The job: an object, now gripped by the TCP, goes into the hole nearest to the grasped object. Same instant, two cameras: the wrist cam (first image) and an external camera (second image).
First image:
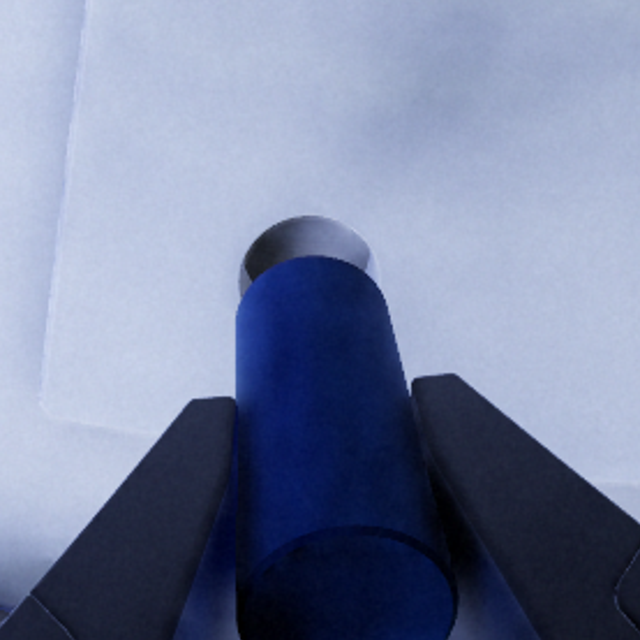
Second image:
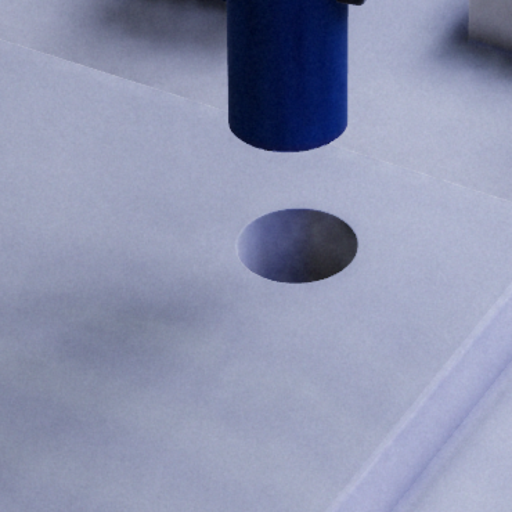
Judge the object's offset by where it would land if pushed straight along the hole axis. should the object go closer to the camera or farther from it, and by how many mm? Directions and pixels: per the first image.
farther from the camera, 3.1 mm
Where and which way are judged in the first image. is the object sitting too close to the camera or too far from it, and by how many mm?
too close to the camera, 3.1 mm
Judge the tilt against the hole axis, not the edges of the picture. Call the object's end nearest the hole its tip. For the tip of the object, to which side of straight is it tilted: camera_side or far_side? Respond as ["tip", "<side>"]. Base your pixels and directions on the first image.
["tip", "camera_side"]
